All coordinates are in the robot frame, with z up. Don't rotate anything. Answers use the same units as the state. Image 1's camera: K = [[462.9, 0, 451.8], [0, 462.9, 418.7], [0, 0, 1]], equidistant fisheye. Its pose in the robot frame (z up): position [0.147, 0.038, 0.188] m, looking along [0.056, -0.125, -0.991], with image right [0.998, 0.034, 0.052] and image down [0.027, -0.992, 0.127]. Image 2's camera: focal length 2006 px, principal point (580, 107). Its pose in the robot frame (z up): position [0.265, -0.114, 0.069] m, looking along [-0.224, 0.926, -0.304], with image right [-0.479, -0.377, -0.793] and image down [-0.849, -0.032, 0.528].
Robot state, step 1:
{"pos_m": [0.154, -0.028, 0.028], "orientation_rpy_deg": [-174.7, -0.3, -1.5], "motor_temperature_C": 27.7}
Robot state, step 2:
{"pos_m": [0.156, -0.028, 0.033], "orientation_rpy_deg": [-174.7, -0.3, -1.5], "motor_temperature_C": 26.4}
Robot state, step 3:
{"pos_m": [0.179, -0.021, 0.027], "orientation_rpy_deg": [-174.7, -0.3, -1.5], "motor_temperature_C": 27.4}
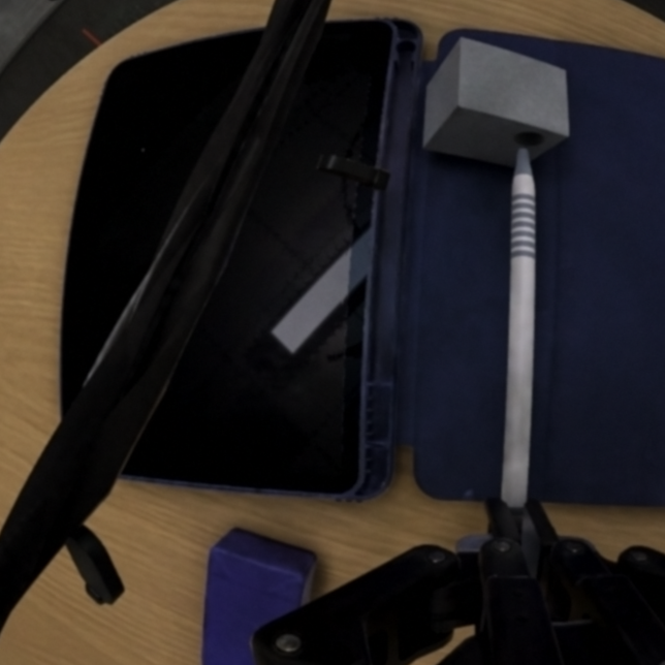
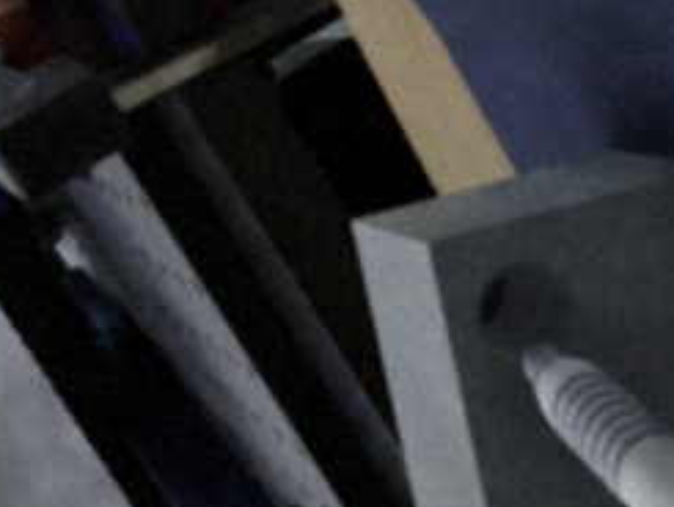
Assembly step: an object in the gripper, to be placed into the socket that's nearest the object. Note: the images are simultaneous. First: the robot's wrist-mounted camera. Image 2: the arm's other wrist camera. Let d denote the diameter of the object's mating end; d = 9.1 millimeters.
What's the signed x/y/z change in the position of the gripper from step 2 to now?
[0.023, 0.007, -0.006]
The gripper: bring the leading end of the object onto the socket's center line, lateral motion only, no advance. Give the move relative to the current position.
[0.003, 0.000, -0.004]
